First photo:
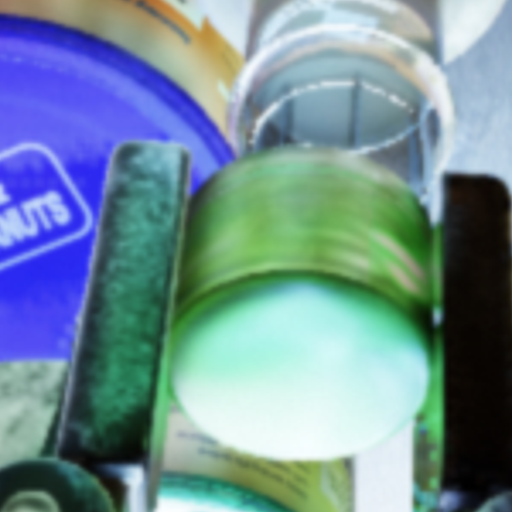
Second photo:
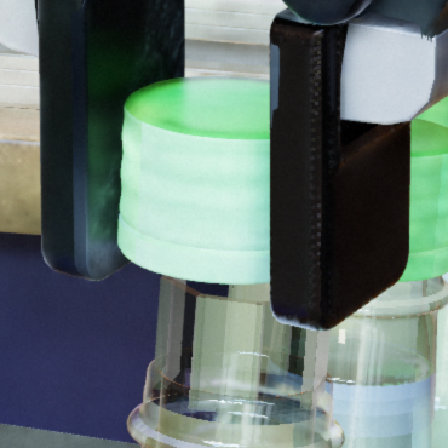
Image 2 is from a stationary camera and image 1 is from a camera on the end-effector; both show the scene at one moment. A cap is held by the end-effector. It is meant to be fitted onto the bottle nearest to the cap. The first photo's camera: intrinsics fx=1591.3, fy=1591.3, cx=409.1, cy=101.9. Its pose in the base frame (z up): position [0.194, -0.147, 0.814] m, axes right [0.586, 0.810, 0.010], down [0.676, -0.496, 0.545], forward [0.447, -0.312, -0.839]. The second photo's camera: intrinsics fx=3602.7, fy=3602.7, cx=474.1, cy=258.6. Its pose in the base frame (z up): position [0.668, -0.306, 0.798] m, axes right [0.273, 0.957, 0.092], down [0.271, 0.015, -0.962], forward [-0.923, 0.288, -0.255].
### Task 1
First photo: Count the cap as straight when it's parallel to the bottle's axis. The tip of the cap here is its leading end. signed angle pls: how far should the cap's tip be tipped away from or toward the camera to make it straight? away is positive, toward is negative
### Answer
+4°
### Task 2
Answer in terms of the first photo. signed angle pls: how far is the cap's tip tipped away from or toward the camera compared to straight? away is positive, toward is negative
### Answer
-4°
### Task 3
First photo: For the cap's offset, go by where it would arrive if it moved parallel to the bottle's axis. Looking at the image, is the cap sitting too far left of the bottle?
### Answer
Yes
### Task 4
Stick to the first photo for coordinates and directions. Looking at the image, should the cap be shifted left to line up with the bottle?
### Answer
No
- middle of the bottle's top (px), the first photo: [337, 224]
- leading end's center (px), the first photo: [306, 242]
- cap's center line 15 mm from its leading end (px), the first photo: [299, 351]
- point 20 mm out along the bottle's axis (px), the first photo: [331, 357]
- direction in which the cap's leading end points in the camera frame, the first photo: [-0.01, -0.60, 0.80]
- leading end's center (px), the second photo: [227, 248]
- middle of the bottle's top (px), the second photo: [247, 280]
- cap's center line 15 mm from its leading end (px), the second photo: [232, 126]
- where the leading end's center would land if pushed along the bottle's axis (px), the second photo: [225, 275]
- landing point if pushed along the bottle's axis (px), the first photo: [308, 222]
